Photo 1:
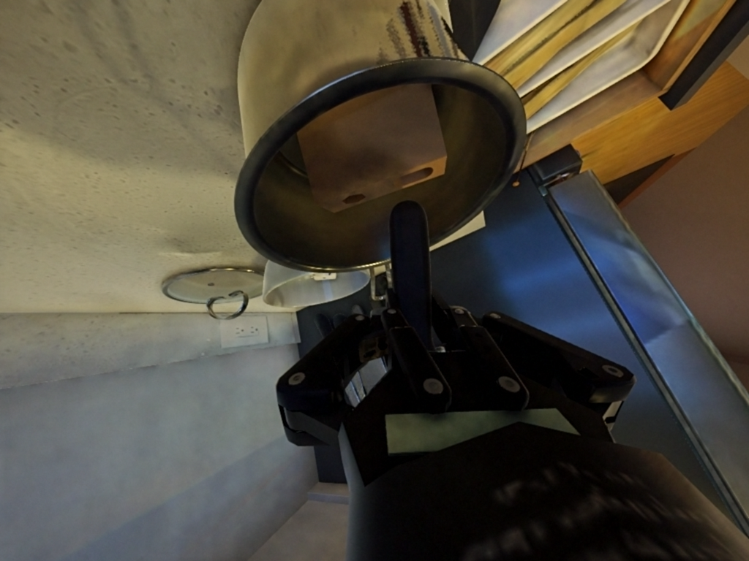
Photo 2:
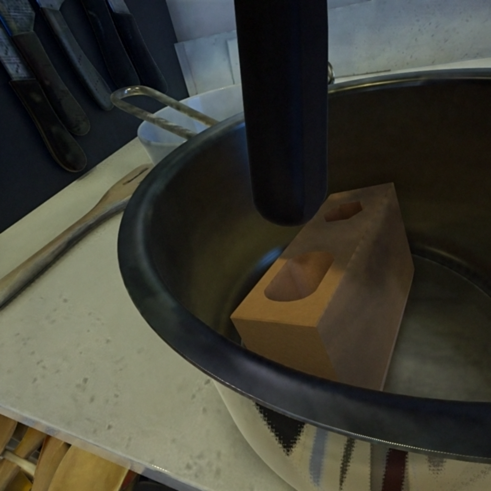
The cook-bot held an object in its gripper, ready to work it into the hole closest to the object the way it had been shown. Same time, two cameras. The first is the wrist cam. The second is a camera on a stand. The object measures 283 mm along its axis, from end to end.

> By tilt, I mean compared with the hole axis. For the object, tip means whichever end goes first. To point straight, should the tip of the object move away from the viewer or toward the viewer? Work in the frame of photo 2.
toward

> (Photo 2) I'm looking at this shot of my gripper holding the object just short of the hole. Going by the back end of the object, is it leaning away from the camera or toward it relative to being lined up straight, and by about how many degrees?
Toward the camera, 2°

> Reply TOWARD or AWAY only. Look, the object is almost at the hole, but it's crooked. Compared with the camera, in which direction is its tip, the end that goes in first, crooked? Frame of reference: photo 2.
AWAY

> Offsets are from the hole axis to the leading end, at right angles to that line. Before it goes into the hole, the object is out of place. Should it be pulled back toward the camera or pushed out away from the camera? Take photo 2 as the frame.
Pulled back

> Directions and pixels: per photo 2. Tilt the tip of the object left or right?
Right

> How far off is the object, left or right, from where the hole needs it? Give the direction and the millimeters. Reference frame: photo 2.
4.4 mm right

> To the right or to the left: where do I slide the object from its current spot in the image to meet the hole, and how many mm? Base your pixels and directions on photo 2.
To the left, 4.4 mm
